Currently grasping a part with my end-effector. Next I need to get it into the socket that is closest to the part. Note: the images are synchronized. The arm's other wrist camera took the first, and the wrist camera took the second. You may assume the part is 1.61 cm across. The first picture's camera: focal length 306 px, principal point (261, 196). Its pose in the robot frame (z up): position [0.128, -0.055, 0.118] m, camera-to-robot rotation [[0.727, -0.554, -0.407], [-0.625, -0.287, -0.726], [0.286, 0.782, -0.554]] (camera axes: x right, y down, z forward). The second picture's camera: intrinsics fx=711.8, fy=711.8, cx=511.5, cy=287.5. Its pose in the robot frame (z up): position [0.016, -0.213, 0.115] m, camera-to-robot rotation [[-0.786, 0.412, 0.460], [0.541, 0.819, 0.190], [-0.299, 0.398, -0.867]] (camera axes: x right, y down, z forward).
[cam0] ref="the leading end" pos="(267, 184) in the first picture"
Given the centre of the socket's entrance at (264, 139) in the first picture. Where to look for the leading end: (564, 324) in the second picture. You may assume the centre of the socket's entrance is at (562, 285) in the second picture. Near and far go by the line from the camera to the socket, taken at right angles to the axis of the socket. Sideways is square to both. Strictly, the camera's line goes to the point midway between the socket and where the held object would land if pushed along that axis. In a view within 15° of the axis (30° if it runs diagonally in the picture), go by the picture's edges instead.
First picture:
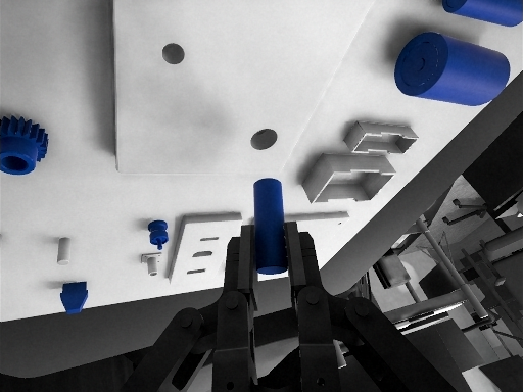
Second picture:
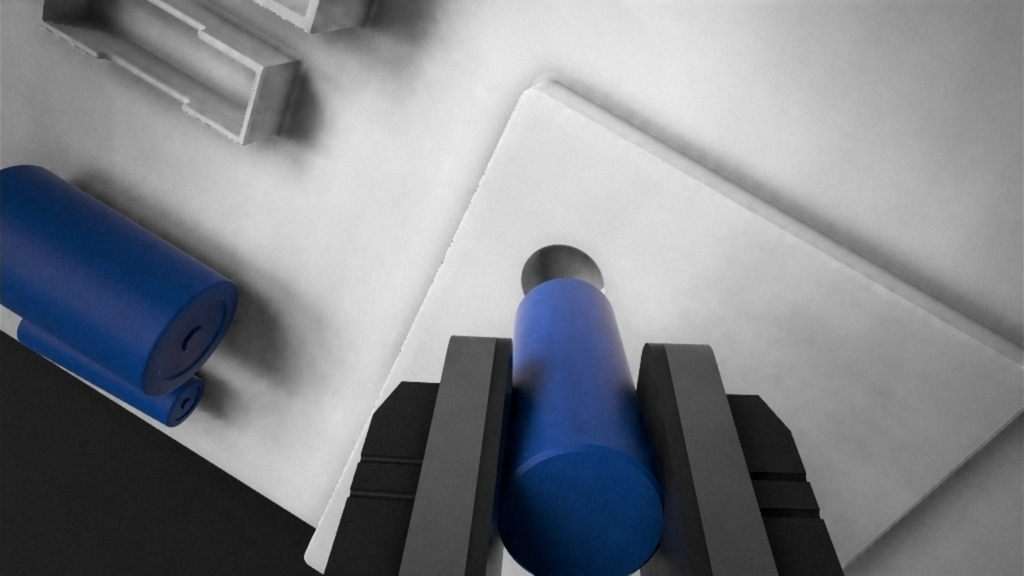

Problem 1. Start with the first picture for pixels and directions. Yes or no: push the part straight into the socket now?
No. Swing the part's rear end 16 degrees right and 3 degrees toward the camera, pivoting on its leading end. Shift the part 8 mm right and 5 mm toward the camera. Then push it straight in.
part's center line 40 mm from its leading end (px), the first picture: (271, 252)
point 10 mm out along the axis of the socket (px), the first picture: (268, 151)
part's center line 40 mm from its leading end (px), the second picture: (577, 466)
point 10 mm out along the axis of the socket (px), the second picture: (549, 306)
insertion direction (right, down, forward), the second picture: [0.30, -0.40, 0.87]
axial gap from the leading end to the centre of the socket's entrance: 28 mm
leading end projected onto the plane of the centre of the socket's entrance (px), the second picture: (599, 260)
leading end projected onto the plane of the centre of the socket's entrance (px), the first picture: (254, 150)
